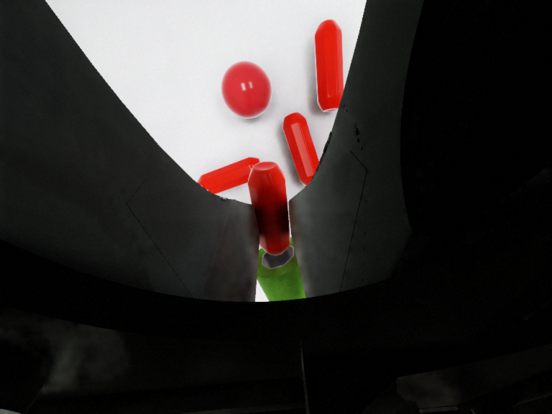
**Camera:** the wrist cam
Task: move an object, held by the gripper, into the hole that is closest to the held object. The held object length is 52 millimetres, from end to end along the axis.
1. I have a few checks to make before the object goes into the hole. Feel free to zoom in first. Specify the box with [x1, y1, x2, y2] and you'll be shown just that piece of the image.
[190, 160, 360, 330]
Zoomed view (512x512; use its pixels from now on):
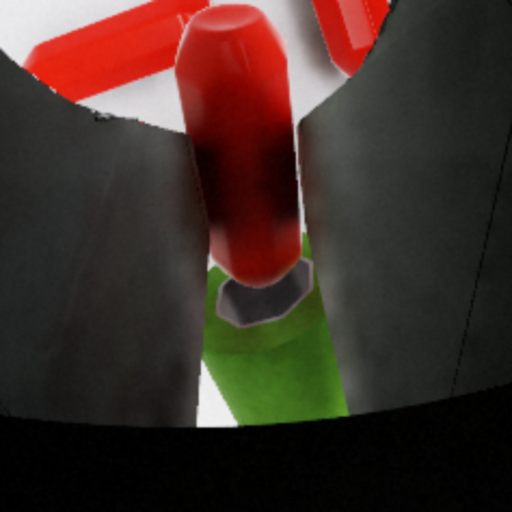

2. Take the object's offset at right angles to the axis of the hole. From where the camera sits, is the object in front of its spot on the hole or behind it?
behind

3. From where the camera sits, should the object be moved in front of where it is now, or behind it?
in front

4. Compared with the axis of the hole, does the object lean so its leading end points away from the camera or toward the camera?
away

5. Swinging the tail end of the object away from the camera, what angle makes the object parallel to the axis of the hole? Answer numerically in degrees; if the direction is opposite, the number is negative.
+12.8

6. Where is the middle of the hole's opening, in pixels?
x=264, y=287

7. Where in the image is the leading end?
x=259, y=266

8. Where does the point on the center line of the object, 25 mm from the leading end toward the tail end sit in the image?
x=245, y=163

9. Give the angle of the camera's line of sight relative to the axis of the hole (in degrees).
53.9

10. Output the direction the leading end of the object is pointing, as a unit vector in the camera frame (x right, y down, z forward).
[0.10, 0.82, 0.57]

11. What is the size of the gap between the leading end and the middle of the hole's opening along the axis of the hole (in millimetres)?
2.2

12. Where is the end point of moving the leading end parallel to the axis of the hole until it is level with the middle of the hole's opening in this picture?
x=263, y=275
